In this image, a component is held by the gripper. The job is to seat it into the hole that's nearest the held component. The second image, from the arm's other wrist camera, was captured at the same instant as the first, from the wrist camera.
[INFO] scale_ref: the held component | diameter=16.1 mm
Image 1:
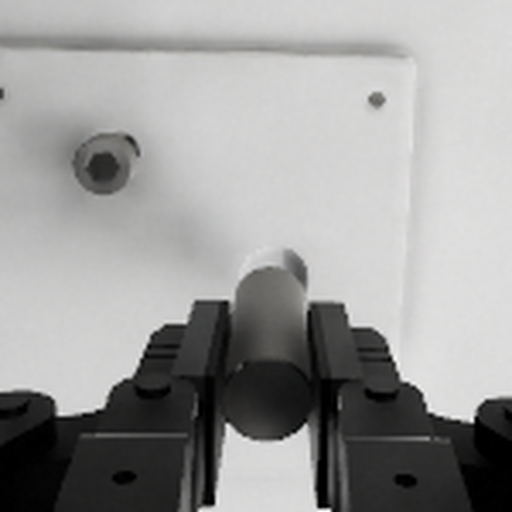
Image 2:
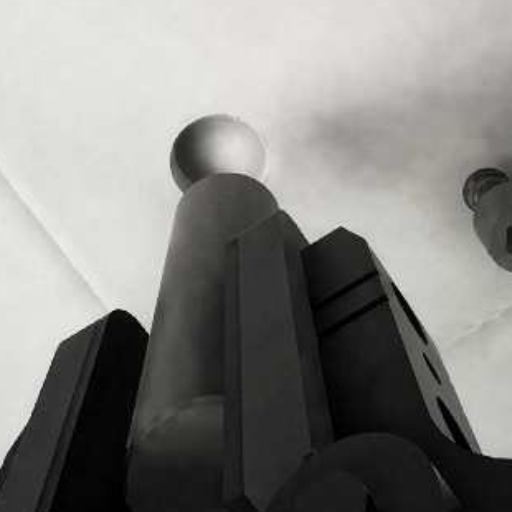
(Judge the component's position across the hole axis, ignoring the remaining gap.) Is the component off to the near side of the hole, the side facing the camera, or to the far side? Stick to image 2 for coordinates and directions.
far

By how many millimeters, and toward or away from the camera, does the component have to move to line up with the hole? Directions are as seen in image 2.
1.6 mm toward the camera.

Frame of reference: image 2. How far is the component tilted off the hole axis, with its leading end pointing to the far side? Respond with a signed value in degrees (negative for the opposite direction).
-1

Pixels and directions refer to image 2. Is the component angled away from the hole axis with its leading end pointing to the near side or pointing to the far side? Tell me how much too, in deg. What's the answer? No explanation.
Near side, 1 degree

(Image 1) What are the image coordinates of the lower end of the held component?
(269, 299)

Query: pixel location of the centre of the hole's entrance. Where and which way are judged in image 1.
(274, 278)

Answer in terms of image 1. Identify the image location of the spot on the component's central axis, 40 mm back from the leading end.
(267, 377)

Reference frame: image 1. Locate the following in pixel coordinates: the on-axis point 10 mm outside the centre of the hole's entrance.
(273, 292)

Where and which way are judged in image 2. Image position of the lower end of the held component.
(228, 221)

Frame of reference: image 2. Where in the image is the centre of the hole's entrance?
(219, 161)

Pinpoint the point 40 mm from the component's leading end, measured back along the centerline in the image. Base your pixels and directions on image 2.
(218, 406)

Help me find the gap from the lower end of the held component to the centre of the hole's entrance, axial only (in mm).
20.5 mm

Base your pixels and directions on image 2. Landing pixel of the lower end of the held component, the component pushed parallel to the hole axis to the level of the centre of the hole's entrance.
(229, 170)

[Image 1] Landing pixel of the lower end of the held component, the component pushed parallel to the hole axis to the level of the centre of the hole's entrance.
(271, 269)
